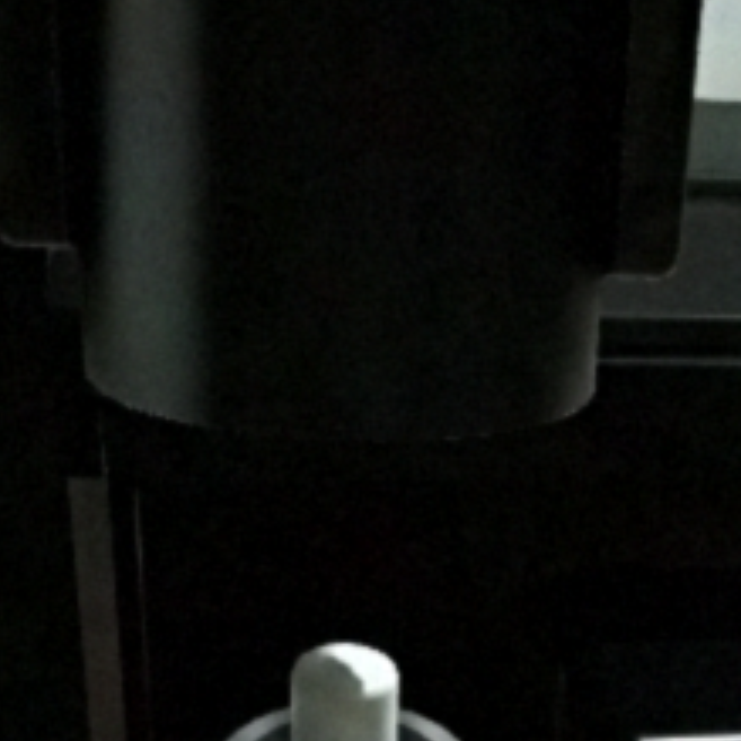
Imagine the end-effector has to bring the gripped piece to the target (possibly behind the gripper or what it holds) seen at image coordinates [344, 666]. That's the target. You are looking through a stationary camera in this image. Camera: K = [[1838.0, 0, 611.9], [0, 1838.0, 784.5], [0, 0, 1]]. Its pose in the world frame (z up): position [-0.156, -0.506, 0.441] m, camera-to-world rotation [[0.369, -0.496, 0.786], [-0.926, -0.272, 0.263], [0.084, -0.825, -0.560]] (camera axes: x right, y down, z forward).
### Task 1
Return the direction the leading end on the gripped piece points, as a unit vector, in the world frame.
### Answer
[-0.13, -0.07, -0.99]

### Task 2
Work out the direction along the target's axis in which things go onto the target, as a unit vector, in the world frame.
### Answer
[0.00, 0.00, -1.00]

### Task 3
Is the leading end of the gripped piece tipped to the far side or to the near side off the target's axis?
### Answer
near side

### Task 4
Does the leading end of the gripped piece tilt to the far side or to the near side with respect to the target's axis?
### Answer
near side

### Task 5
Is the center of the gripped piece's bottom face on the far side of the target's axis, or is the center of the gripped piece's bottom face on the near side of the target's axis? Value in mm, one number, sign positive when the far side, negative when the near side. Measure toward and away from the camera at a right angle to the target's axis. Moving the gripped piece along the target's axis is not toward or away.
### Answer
0.4

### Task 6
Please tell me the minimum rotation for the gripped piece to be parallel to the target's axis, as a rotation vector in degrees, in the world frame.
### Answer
[4, -8, 0]
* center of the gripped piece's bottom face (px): (344, 374)
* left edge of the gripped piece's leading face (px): (86, 365)
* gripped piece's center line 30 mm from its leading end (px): (345, 61)
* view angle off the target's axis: 59.2°
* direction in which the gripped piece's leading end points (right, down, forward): [-0.07, 0.90, 0.43]
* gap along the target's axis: 34.5 mm
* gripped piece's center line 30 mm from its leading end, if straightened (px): (345, 69)
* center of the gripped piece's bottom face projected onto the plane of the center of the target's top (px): (344, 664)
